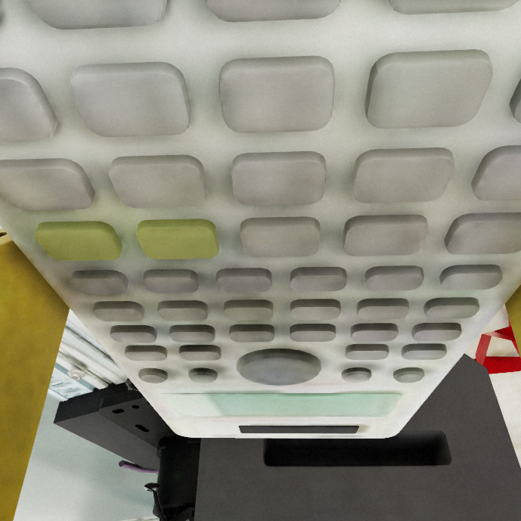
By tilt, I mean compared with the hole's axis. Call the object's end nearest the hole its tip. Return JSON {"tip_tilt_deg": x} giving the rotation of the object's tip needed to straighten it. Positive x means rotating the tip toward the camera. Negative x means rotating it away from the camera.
{"tip_tilt_deg": 9}

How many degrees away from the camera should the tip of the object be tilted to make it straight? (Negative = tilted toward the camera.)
-9°

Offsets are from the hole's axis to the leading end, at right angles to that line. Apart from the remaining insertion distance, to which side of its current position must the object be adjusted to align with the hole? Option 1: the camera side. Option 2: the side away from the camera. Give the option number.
2

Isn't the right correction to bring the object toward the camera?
No

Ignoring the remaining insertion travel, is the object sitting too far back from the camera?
No.

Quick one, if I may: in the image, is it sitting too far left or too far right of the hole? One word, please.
left

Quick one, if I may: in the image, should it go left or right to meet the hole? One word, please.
right

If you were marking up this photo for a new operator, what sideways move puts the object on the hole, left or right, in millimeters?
Right, 29.3 mm
